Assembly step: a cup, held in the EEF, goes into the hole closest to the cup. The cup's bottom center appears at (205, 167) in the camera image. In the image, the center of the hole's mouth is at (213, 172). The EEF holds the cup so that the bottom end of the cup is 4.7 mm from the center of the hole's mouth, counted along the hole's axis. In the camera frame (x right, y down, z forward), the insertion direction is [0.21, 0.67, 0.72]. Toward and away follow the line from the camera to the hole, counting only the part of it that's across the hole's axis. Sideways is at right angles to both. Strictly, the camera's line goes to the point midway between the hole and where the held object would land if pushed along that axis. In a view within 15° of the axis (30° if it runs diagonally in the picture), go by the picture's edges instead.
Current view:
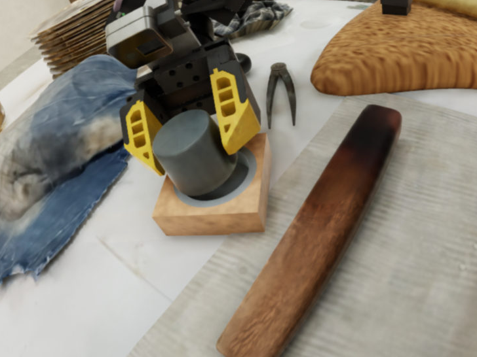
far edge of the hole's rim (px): (204, 152)
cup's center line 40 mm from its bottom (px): (181, 134)
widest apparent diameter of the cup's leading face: 70 px
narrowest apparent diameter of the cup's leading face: 44 px
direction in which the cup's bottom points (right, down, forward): [0.35, 0.60, 0.72]
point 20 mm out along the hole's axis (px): (206, 155)
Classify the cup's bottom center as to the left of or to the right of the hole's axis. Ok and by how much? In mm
left, 4.7 mm
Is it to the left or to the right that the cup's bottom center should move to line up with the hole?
right
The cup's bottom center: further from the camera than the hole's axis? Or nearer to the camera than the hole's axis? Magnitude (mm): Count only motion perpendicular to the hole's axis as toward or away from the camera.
further, 5.2 mm
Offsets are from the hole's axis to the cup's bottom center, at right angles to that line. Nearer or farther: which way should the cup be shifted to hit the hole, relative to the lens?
Nearer
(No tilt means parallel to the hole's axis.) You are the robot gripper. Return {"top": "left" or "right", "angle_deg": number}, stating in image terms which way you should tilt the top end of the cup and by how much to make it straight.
{"top": "right", "angle_deg": 9}
